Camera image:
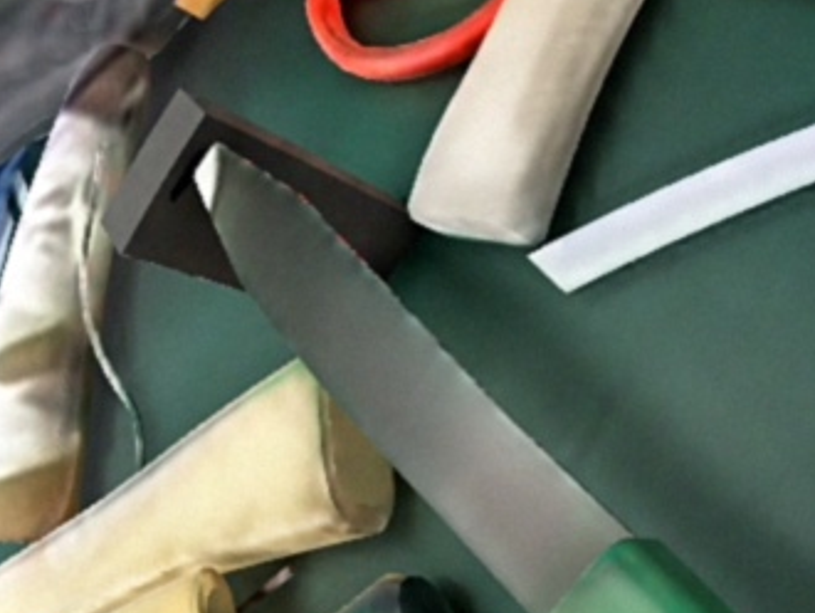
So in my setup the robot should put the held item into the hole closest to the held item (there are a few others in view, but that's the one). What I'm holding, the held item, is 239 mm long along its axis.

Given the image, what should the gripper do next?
Swing the held item's rear end 3° closer to the camera, pivoting on its leading end. Shift the held item 5 mm left and 1 mm farther from the camera. Then slide it straight in.
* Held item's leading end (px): (206, 159)
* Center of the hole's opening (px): (187, 175)
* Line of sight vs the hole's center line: 32°
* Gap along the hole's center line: 3 mm
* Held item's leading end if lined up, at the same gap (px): (191, 180)
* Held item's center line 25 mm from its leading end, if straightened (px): (252, 210)
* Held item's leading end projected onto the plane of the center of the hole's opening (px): (202, 155)
